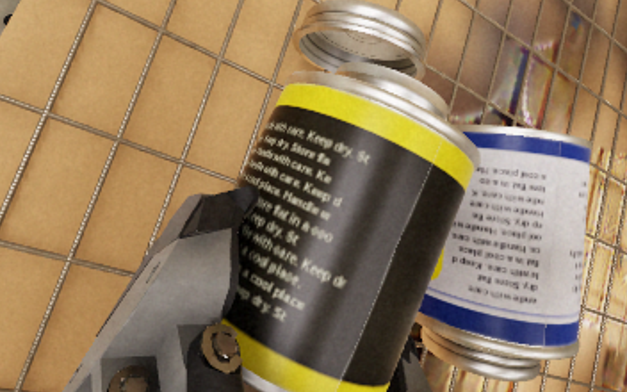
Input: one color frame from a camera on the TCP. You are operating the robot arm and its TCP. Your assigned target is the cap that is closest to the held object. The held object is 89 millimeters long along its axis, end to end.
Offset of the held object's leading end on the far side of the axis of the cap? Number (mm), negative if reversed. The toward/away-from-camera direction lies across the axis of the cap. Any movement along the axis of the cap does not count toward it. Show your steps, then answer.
Leading end at (390, 93), cap at (356, 60)
Gap along the axis ≈ 9.7 mm
Pushed straight in, it lands at (398, 67)
Its miss has a component of 3.9 px closer to the camera
Scale that way ≈ 1.05 px/mm
Offset = 3.9 / 1.05 = 3.7 mm
So: -3.7
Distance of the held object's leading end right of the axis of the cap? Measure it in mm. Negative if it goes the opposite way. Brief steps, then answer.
Leading end at (390, 93), cap at (356, 60)
Gap along the axis ≈ 9.7 mm
Pushed straight in, it lands at (398, 67)
Its miss has a component of 41.8 px right
Scale that way ≈ 2.85 px/mm
Offset = 41.8 / 2.85 = 14.7 mm
So: 14.7
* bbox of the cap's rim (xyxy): [299, 30, 417, 84]
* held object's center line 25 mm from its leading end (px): (361, 158)
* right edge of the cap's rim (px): (416, 76)
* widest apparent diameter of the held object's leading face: 118 px
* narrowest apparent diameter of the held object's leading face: 40 px
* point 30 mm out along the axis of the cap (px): (333, 139)
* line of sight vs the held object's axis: 71 degrees
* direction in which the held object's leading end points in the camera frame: [0.43, -0.89, 0.16]
